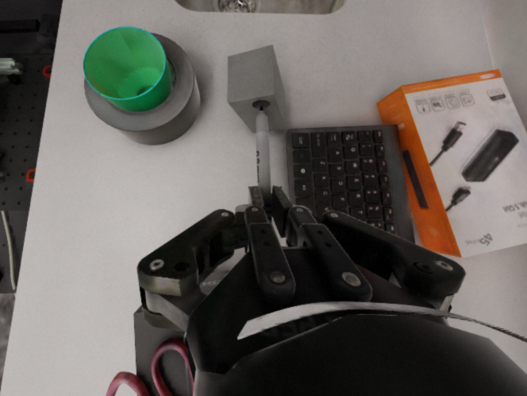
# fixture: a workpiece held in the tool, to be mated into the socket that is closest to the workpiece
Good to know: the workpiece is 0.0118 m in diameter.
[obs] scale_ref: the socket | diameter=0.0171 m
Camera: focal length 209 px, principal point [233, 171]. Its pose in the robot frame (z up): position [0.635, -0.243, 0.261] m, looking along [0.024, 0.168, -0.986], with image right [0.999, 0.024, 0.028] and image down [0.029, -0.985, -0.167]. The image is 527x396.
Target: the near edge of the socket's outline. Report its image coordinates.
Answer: [261, 99]
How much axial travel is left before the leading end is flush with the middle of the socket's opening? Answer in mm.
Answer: 1.0 mm
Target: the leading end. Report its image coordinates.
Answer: [261, 105]
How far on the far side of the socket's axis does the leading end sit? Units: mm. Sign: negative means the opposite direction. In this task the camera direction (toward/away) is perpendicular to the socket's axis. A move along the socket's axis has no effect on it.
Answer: -0.3
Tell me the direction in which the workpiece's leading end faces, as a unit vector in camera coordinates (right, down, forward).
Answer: [0.00, -0.96, 0.28]
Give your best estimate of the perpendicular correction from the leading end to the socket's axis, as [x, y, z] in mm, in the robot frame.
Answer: [0.0, 0.0, -0.3]
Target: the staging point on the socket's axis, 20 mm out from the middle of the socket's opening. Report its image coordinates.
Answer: [261, 124]
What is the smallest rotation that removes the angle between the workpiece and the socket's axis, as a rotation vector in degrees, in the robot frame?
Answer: [7, 0, 0]
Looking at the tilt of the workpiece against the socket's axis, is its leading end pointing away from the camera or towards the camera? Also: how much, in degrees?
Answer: away, 7 degrees
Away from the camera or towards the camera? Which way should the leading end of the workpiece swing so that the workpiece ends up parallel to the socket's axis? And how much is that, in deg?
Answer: towards, 7 degrees
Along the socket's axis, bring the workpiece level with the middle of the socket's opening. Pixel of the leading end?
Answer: [261, 104]
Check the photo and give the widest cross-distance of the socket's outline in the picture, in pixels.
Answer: 18 px
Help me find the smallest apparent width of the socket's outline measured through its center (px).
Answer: 9 px
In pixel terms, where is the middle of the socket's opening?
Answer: [261, 104]
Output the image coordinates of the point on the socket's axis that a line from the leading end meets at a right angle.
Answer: [261, 105]
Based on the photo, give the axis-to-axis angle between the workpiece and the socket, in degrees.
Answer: 7 degrees
